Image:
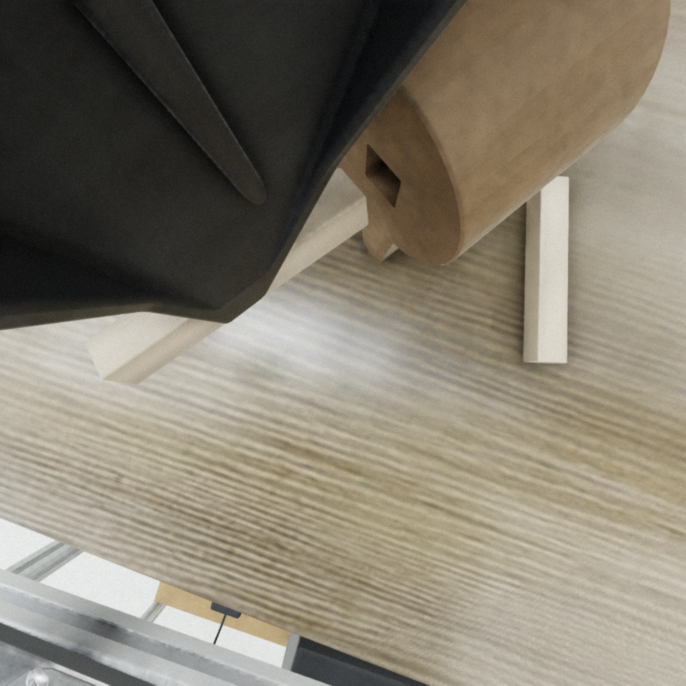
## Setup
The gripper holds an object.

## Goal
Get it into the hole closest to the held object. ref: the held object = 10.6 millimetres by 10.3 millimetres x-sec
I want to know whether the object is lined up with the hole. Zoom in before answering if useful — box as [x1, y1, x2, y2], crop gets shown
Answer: [300, 110, 440, 250]
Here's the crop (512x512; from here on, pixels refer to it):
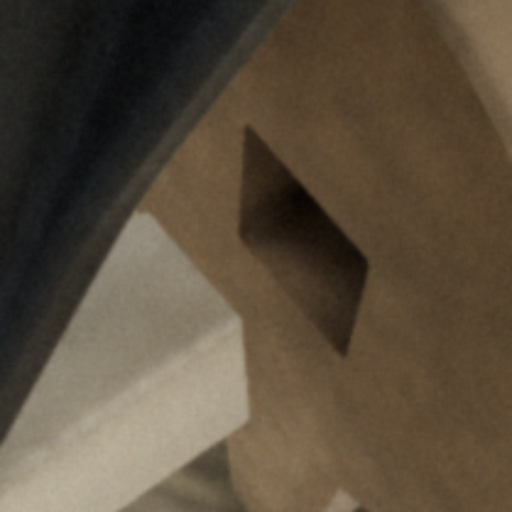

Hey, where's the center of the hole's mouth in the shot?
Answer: (298, 249)

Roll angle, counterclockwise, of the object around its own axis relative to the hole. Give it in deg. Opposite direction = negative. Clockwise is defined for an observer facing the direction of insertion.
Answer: 11

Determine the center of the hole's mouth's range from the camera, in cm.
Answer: 8.6 cm

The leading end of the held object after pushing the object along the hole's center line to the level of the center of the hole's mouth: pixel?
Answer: (292, 246)

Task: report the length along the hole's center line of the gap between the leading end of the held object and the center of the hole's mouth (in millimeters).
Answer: 7.6 mm

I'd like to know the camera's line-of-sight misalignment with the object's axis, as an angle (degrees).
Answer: 73 degrees

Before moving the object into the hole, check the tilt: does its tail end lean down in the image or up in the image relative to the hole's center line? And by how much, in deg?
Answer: up, 4 degrees

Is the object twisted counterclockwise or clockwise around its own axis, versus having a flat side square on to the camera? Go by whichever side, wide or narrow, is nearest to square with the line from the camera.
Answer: counterclockwise

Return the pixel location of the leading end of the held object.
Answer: (201, 319)

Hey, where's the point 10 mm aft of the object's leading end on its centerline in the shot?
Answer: (74, 407)

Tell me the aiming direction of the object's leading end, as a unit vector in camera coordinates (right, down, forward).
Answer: [0.82, -0.58, 0.03]
